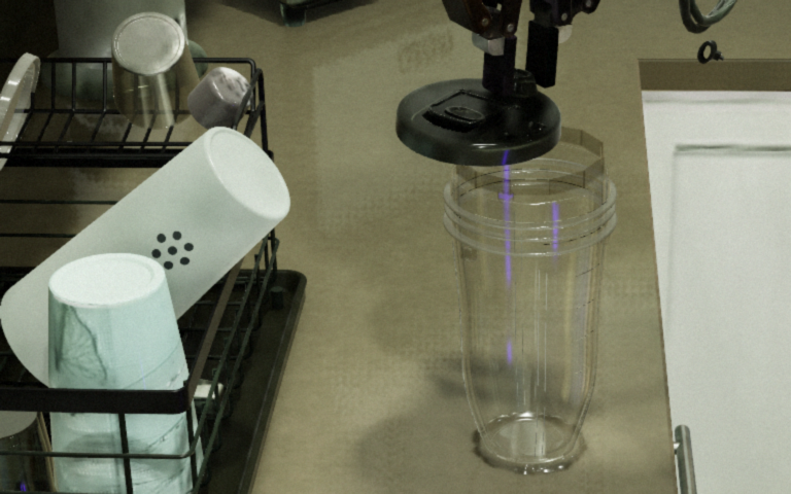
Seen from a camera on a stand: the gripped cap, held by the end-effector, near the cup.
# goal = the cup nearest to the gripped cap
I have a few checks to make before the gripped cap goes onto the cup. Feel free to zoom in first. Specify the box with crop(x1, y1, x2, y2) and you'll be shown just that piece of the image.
crop(220, 0, 710, 490)
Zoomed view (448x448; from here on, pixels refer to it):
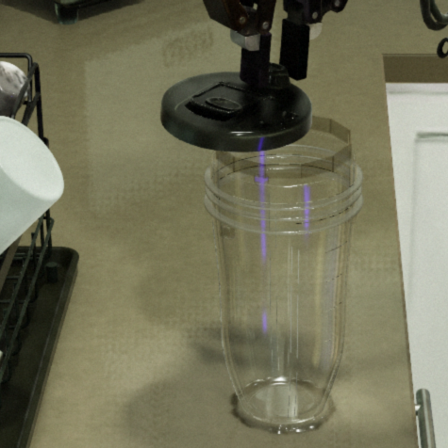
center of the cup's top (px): (283, 137)
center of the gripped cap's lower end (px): (236, 119)
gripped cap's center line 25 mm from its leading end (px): (237, 83)
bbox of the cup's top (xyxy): [215, 112, 351, 164]
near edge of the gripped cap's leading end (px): (235, 152)
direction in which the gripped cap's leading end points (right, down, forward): [-0.01, 0.88, 0.48]
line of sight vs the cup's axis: 67°
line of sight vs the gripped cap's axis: 65°
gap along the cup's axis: 9.9 mm
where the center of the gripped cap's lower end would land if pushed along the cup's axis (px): (236, 133)
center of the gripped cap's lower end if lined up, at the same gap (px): (283, 123)
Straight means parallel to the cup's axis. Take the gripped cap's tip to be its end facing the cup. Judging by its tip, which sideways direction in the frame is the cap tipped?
Left
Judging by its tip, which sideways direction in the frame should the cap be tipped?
Right
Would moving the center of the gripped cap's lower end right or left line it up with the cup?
right
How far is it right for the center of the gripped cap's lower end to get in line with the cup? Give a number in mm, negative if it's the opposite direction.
30.3
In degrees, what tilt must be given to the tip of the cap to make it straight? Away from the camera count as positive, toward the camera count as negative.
-3°
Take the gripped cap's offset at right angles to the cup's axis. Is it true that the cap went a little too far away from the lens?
Yes
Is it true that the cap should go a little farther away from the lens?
No
